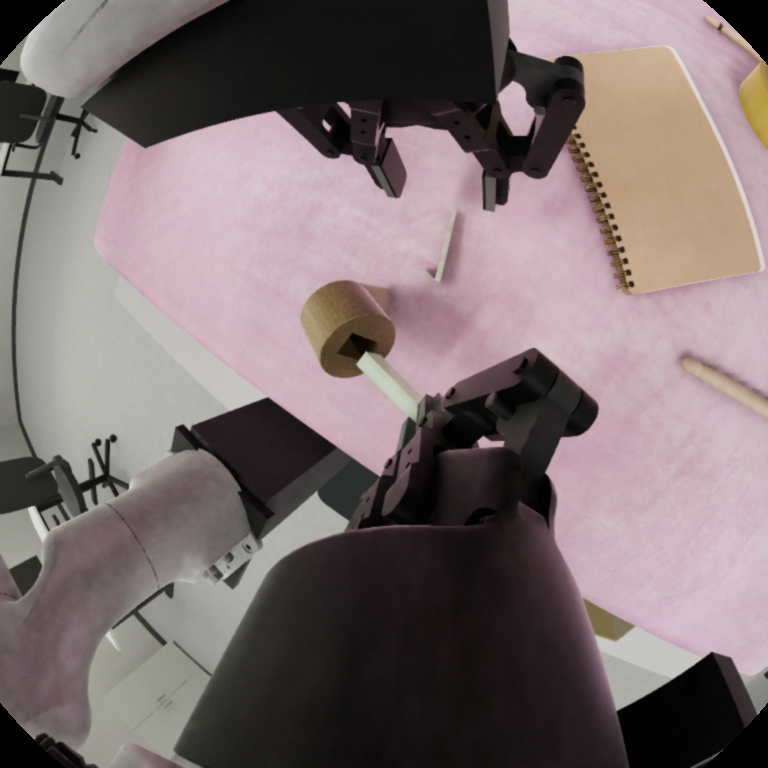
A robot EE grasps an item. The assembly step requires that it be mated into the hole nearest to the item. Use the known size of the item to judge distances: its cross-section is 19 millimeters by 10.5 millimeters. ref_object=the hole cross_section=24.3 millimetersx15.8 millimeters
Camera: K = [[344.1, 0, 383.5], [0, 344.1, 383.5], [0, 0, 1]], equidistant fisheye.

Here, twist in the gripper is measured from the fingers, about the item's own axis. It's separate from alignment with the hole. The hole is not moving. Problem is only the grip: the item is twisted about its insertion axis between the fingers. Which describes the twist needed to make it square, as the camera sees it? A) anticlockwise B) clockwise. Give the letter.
A
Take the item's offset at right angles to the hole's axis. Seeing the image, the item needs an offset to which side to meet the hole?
The left
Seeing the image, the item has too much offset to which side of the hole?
The right
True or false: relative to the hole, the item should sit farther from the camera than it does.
False
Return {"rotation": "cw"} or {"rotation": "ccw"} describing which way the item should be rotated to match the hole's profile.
{"rotation": "ccw"}
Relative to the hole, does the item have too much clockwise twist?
Yes.
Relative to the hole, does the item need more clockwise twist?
No.
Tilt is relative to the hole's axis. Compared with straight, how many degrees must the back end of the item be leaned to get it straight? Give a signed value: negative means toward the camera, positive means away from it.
-13°
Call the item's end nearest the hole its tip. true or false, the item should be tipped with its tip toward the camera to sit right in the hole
false
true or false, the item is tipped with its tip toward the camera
true
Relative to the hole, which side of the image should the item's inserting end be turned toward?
Right
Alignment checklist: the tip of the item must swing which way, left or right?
right
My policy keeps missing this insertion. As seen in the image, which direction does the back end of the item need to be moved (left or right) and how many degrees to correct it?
Left, 13 degrees
